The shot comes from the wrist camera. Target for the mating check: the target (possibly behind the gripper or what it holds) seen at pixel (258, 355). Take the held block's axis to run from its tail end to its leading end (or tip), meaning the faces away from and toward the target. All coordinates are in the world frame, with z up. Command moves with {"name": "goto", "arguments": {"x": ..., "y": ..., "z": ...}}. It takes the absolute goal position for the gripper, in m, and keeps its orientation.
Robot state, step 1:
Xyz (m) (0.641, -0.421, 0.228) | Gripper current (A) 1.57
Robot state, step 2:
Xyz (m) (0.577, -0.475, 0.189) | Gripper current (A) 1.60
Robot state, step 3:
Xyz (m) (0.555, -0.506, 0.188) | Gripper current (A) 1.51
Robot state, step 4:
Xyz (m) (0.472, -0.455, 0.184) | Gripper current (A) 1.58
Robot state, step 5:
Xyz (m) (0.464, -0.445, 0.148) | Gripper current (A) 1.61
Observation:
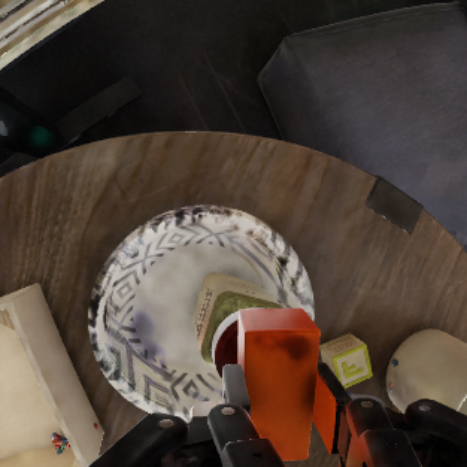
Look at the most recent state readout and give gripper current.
1.61 A

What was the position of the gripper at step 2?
(0.577, -0.475, 0.189)
